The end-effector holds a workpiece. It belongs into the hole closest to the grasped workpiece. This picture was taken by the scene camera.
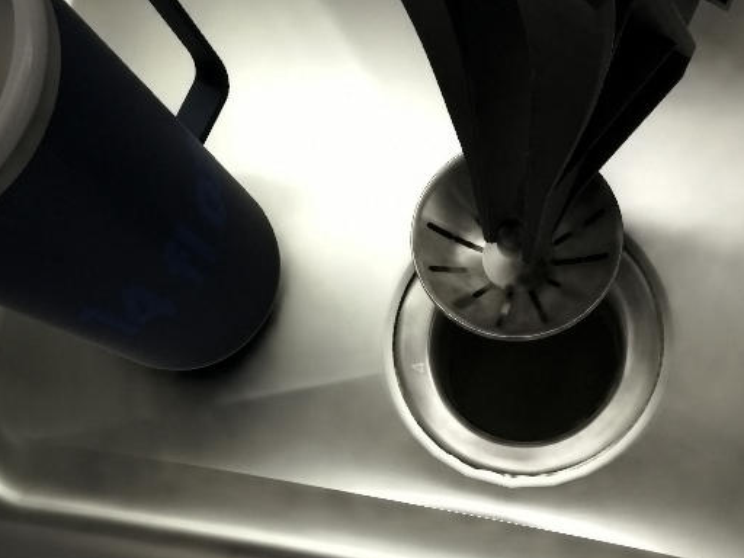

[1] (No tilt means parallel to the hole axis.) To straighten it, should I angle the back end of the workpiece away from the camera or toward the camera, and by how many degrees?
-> Toward the camera, 3 degrees
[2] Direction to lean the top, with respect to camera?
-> Toward the camera.
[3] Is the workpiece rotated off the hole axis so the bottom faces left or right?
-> Left
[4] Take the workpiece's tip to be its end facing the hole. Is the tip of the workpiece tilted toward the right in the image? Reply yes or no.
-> no
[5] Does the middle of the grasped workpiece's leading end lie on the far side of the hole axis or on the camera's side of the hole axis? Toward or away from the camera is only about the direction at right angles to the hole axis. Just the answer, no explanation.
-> Far side
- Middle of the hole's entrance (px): [525, 341]
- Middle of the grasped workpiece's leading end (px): [519, 260]
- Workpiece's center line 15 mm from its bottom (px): [516, 238]
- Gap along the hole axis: 6 mm
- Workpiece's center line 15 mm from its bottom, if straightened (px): [515, 240]
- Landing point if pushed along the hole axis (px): [520, 268]
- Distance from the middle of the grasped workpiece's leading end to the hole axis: 32 mm
